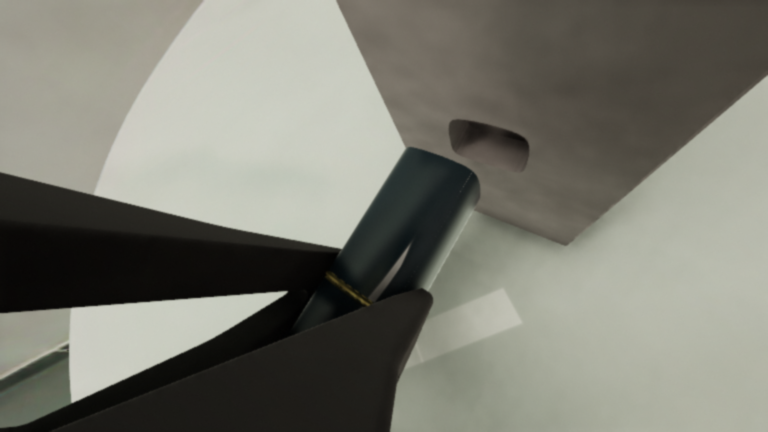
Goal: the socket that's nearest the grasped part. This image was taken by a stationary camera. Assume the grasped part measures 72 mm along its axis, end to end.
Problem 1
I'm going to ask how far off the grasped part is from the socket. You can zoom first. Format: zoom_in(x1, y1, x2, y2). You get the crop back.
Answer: zoom_in(200, 0, 600, 400)
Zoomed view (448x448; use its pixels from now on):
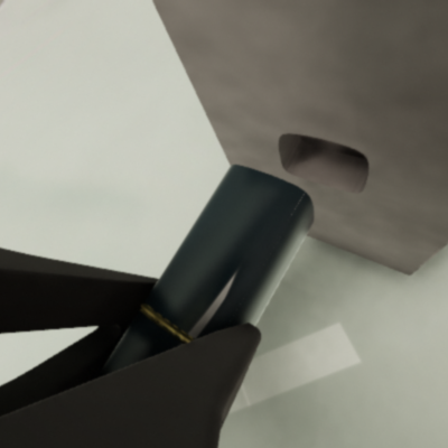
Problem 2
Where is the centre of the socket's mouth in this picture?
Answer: (320, 164)
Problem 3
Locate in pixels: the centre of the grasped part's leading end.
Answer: (271, 193)
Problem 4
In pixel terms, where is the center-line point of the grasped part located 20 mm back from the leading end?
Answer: (228, 266)
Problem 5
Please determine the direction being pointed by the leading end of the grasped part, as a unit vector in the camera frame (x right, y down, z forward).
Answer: [0.52, -0.84, 0.14]
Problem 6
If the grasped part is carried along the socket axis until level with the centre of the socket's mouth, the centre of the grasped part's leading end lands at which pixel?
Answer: (296, 147)
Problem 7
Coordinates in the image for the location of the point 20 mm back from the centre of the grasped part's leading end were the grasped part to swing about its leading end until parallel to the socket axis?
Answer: (231, 268)
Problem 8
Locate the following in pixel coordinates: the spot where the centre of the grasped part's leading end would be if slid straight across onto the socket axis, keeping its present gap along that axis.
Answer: (296, 209)
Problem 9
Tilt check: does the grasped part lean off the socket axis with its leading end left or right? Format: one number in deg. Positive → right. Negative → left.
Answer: 2
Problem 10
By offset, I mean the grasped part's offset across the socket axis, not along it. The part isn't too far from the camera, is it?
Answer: No, it isn't.
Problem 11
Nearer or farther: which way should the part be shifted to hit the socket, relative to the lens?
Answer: Farther
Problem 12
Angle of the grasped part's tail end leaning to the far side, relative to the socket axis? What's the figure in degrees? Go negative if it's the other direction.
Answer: -1
